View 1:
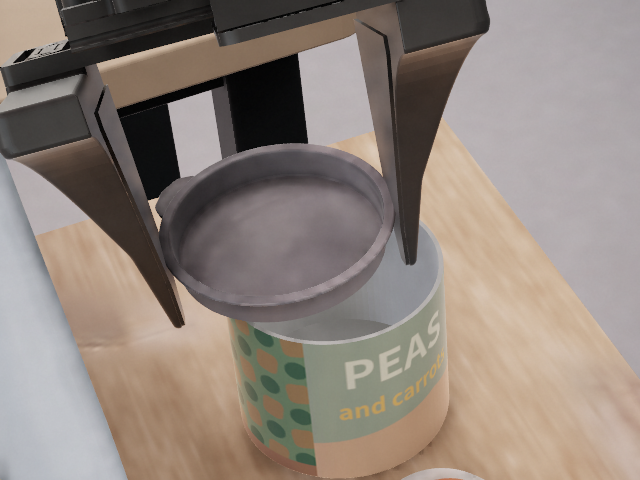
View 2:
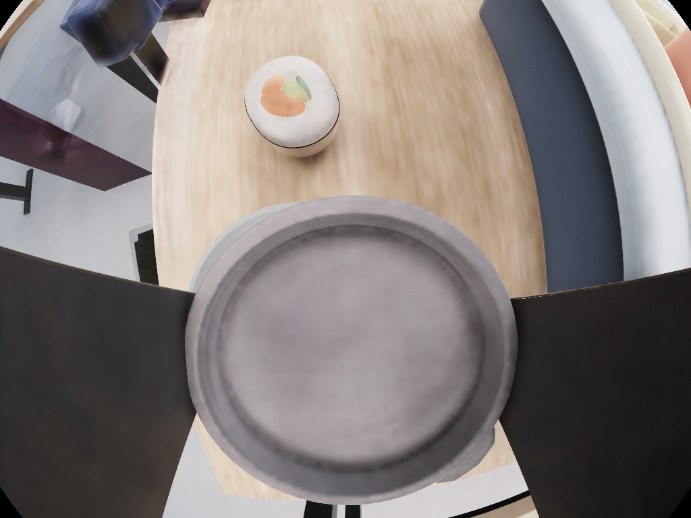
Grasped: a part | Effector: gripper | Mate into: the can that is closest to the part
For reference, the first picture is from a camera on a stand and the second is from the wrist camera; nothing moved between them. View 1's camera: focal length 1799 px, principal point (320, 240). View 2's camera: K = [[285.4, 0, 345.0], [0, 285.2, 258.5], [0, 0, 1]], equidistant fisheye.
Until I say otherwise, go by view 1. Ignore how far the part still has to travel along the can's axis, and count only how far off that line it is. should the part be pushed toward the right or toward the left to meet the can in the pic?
toward the right
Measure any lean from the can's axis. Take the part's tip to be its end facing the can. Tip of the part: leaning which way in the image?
Right
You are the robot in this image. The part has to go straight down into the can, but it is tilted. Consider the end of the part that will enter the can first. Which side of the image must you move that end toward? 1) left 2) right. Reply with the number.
1
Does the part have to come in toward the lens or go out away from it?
in
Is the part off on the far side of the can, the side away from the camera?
Yes
